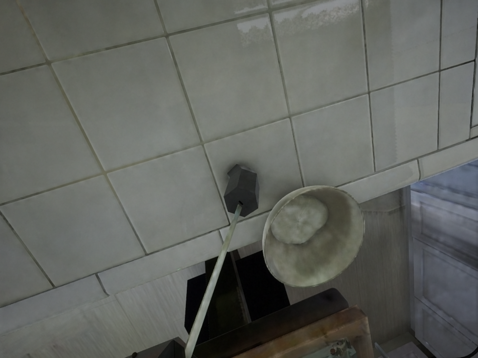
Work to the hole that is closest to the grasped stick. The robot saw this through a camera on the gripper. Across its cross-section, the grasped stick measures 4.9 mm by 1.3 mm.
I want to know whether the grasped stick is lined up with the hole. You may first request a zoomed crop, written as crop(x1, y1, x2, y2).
crop(190, 150, 290, 250)
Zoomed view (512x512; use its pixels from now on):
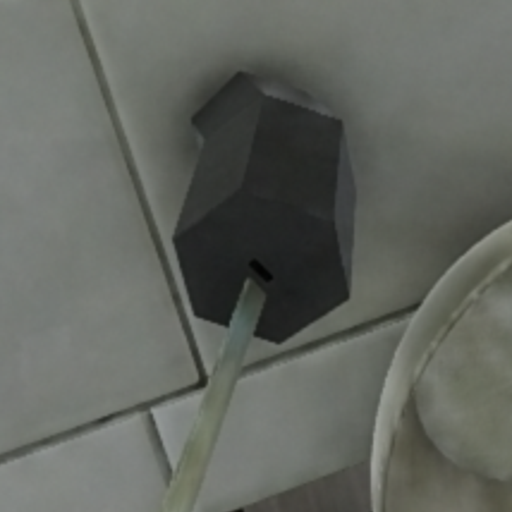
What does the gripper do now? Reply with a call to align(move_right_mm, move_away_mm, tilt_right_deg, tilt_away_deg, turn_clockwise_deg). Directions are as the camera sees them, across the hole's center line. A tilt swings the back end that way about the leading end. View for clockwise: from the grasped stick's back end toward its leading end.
align(0.3, -1.8, 5, -2, -2)
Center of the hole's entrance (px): (260, 270)
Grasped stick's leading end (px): (256, 287)
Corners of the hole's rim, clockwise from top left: (247, 263), (255, 258), (274, 277), (266, 282)
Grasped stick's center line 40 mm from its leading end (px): (202, 438)
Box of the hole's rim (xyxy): [247, 258, 274, 282]
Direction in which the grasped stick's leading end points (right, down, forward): [0.21, -0.48, 0.85]
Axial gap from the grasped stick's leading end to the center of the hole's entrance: 3.3 mm
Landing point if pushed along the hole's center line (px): (258, 278)
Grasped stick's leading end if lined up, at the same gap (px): (259, 280)
